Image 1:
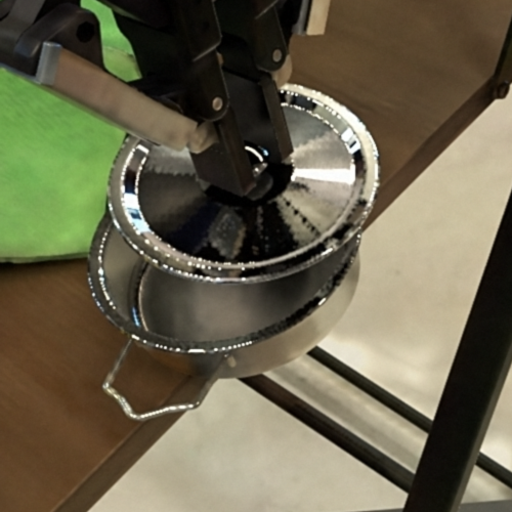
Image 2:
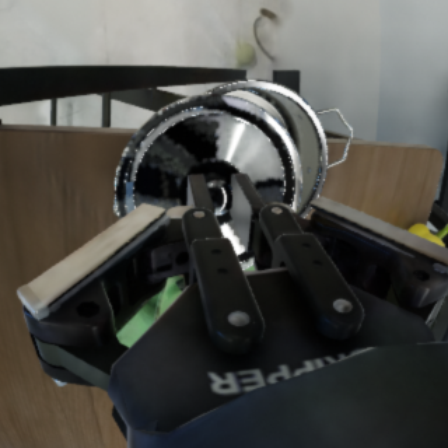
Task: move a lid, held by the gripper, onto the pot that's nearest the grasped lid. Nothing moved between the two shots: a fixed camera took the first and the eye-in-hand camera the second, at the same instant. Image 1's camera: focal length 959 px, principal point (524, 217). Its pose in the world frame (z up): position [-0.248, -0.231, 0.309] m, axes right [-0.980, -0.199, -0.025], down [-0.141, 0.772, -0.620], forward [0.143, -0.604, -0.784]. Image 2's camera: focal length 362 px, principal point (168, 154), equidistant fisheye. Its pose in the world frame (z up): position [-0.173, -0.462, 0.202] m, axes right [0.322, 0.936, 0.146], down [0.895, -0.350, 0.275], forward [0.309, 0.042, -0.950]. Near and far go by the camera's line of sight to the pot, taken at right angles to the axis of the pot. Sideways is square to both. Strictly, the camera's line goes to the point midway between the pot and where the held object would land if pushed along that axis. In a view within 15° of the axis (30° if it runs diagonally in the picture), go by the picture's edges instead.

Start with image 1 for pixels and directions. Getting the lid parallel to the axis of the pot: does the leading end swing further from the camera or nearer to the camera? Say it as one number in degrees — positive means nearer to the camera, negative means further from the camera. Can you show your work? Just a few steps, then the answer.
If it were straight, the lid would be seen about 44° from end-on
It's seen about 41° from end-on
Its rear end leans 44 - 41 = 3° nearer to the camera, so its leading end points further from the camera
Answer: 3

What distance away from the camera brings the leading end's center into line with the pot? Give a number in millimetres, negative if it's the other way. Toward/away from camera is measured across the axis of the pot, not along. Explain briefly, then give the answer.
Image 1: leading end at (247, 178), pot at (226, 234)
Image 2: leading end at (212, 191), pot at (249, 173)
Let g be the gap along the axis, d the offset away from image 1's camera, and s the offset to the right in image 1
s ≈ 14.8 mm
In image 1 it looks 16.4 mm out along the axis: 0.66 g + 0.75 d - 0.02 s = 16.4
In image 2 it looks 19.8 mm across the axis (down is positive): 0.99 d + 0.16 s = 19.8
Solving: g = 5.3 mm, d = 17.6 mm
Answer: -17.6

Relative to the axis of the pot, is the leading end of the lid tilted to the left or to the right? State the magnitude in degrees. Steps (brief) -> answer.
Leading end at (247, 178)
10 mm back along its center line: (244, 160)
If it were straight, that would be at (241, 160)
The difference has a component of 2.7 px to the right
At about 2.8 px/mm, that's 2.7 / 2.8 = 1.0 mm
Its rear end leans asin(1.0 / 10) = 6° that way, so its leading end points to the left
Answer: Left, 6°
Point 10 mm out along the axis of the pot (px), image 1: (218, 217)
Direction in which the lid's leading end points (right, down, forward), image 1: [-0.08, 0.61, 0.78]
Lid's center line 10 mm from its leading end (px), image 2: (216, 197)
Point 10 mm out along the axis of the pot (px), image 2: (256, 179)
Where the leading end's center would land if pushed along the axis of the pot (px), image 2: (209, 188)
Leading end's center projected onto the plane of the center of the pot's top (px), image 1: (251, 187)
